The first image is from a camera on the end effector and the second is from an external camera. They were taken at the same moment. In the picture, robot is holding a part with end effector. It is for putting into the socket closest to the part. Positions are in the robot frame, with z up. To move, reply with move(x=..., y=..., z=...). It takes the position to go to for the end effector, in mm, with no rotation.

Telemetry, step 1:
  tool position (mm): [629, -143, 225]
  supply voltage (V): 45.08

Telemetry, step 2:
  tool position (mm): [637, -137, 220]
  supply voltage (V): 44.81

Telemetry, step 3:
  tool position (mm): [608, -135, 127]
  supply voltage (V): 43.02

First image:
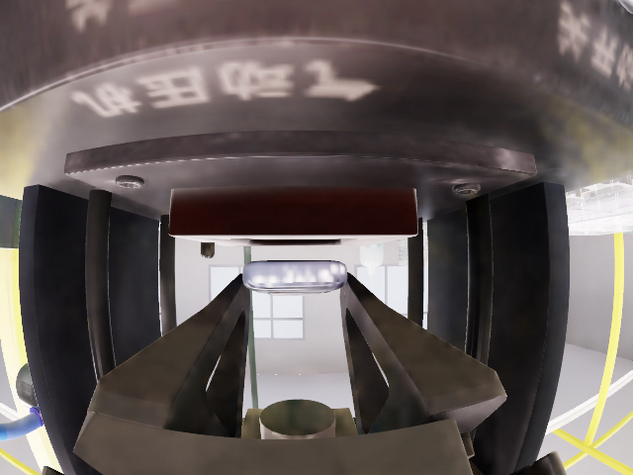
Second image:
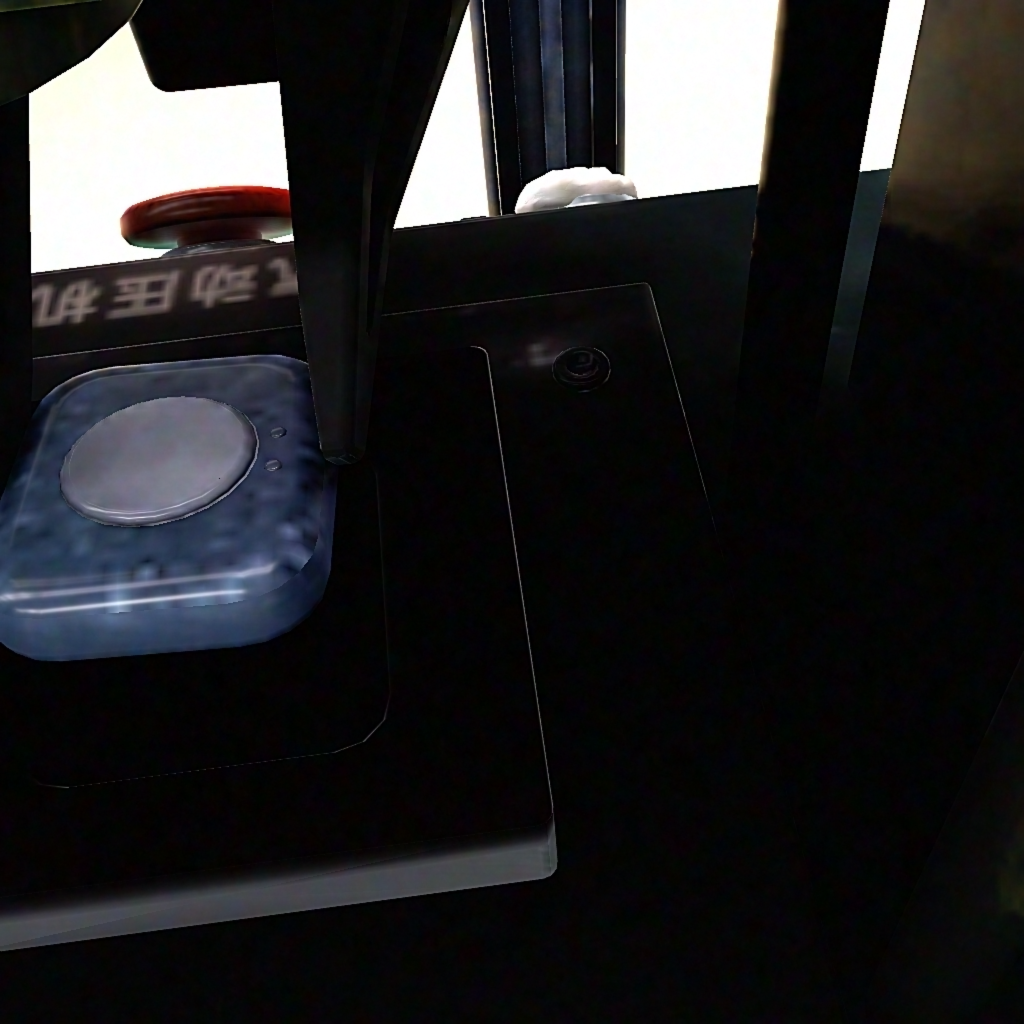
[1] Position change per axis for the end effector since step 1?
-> [-21, 8, -98]

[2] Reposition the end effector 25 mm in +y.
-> move(x=608, y=-110, z=127)
